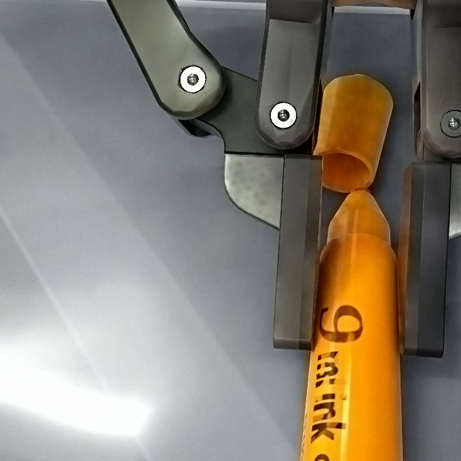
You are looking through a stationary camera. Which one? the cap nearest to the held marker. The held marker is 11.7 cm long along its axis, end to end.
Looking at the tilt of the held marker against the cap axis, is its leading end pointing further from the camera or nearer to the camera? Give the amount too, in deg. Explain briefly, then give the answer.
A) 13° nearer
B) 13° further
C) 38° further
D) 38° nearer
If it were straight, the held marker would be seen about 51° from end-on
It's seen about 38° from end-on
Its rear end leans 51 - 38 = 13° nearer to the camera, so its leading end points further from the camera
So: B
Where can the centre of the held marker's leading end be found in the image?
(358, 189)
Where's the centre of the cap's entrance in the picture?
(341, 172)
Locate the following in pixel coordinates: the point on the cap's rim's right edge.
(369, 177)
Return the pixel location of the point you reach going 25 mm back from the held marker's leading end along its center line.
(356, 259)
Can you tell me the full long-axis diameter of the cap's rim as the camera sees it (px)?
56 px
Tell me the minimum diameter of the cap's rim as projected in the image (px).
36 px
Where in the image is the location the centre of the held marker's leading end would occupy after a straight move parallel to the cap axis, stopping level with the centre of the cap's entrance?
(361, 176)
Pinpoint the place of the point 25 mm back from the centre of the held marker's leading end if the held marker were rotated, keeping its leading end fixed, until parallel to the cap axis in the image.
(341, 274)
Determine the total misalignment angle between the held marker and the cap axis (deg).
14°
